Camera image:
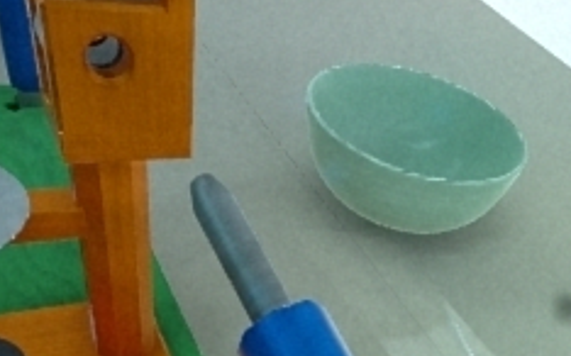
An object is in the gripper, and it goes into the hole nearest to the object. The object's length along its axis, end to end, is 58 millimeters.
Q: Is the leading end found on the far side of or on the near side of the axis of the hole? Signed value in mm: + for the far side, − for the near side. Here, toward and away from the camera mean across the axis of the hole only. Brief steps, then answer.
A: Leading end at (201, 181), hole at (108, 59)
Gap along the axis ≈ 33.7 mm
Pushed straight in, it lands at (134, 61)
Its miss has a component of 13.1 px to the far side
Scale that way ≈ 6.59 px/mm
Offset = 13.1 / 6.59 = 2.0 mm
Answer: 2.0
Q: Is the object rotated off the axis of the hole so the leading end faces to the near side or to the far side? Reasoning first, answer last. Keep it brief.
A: If it were straight, the object would be seen about 38° from end-on
It's seen about 54° from end-on
Its back end leans 54 - 38 = 16° to the far side, so its leading end points to the near side
Answer: near side
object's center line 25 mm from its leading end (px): (282, 331)
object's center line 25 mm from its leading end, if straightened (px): (270, 304)
